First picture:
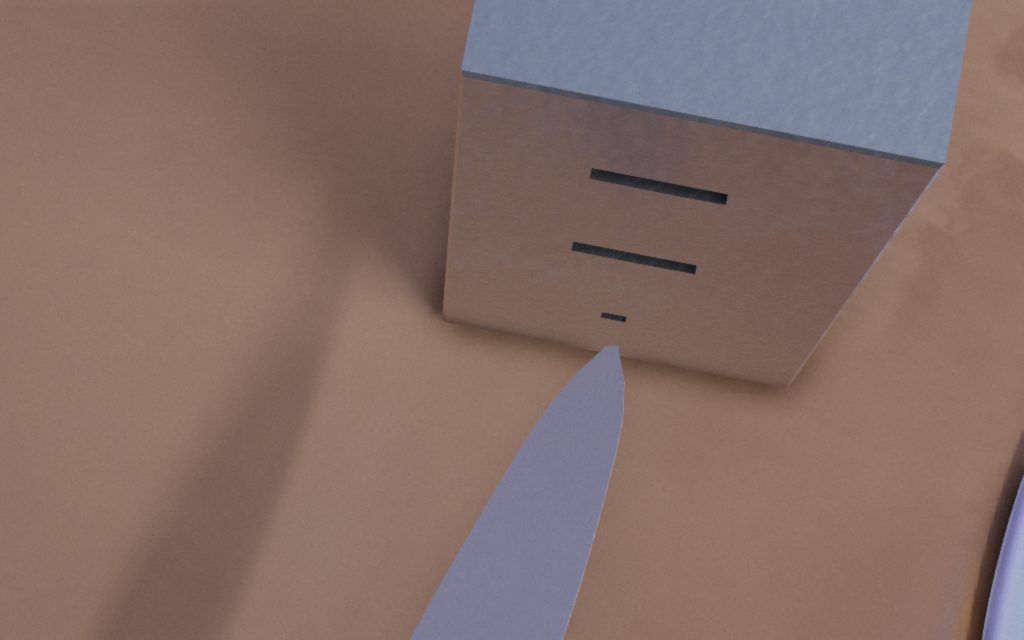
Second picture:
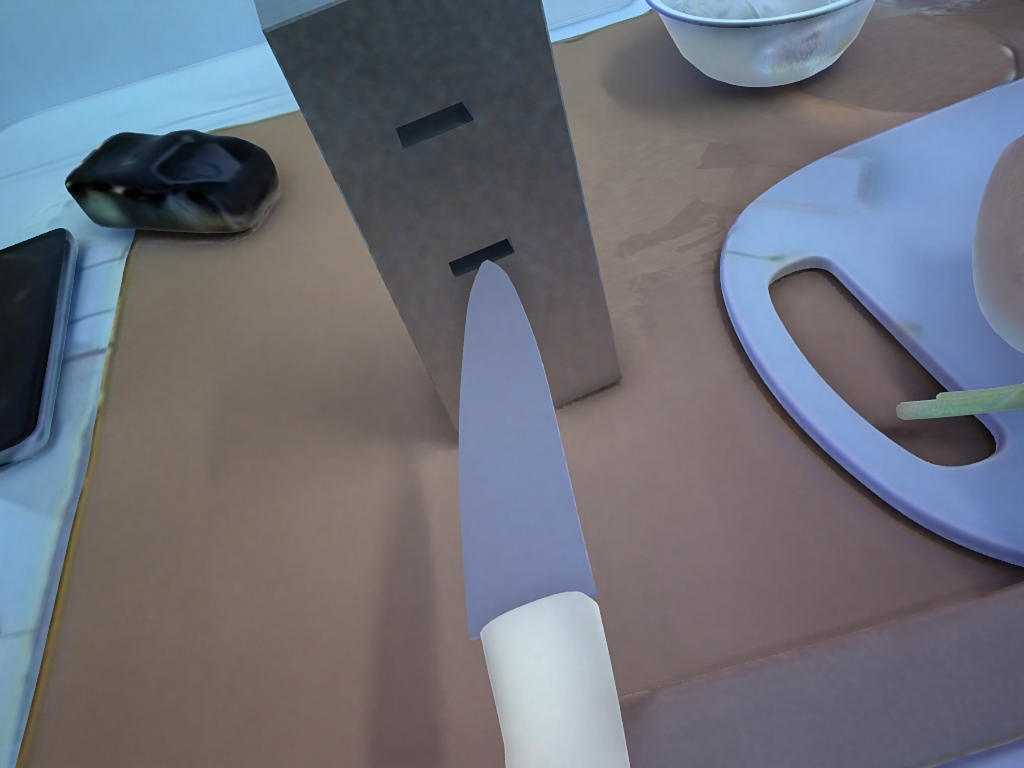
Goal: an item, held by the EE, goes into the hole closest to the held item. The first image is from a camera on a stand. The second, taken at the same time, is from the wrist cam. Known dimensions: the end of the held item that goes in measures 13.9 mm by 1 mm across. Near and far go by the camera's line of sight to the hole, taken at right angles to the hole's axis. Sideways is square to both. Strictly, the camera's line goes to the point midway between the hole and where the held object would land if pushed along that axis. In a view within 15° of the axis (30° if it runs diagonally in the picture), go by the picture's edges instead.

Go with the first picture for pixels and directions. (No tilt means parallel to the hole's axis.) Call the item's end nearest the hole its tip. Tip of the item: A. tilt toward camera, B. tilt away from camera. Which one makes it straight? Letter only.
A

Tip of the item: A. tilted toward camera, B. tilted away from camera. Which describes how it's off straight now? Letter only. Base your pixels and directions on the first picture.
B

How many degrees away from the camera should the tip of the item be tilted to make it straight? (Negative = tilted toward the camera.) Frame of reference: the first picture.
-3°

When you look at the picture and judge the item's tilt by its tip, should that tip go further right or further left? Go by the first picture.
The tip should go further left.

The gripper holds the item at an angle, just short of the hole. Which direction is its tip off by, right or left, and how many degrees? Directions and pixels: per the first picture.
Right, 12 degrees

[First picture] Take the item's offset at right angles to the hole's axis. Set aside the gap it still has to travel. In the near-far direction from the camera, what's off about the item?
It's too near the camera.
